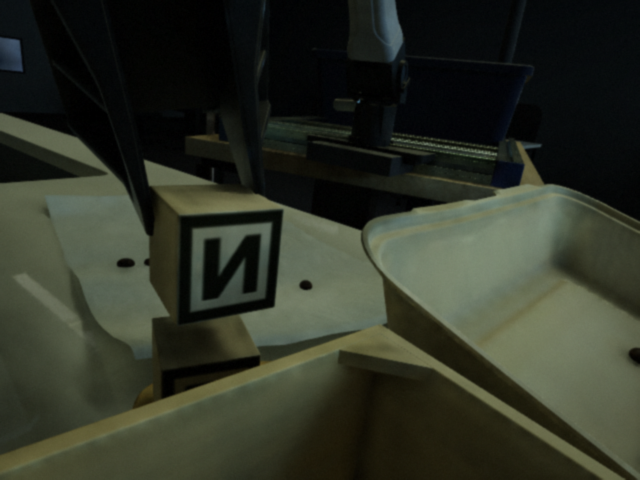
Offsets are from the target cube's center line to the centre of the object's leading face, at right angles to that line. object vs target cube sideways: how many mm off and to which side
2 mm, right
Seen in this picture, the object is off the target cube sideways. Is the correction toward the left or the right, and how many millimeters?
Toward the left, 2 mm
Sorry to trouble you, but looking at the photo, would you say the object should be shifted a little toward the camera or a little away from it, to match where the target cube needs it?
away
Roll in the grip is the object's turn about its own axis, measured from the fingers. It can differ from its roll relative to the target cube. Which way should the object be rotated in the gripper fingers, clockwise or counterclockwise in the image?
Clockwise
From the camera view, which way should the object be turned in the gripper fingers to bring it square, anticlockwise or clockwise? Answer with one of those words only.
clockwise
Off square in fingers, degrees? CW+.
-11°
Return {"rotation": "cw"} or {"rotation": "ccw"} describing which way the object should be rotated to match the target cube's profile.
{"rotation": "cw"}
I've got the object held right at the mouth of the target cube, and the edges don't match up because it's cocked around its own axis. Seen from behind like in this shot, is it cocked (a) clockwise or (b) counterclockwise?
b
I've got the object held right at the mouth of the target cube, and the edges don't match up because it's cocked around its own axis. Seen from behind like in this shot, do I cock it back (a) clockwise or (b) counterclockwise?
a
